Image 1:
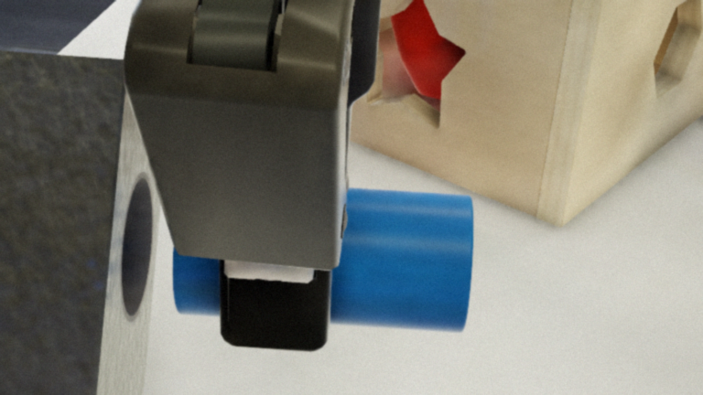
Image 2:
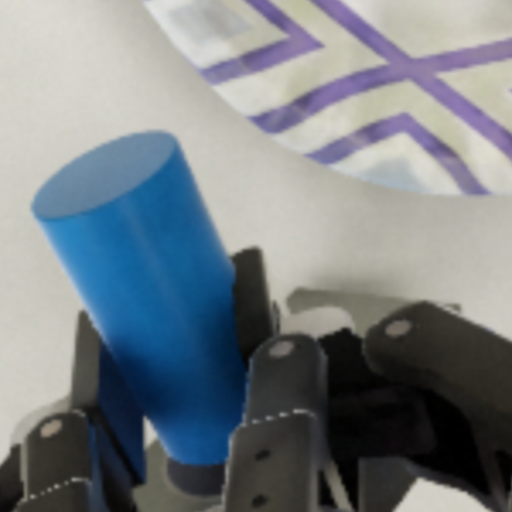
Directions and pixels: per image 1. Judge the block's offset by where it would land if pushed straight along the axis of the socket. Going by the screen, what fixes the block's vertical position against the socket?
Bring it lower
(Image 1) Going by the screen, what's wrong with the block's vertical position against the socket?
It's high
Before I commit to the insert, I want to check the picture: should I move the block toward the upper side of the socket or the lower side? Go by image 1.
Move it toward the lower side in the picture.
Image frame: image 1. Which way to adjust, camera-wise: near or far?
Far.
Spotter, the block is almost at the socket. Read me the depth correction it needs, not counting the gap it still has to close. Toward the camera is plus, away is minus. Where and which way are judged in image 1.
-5 mm
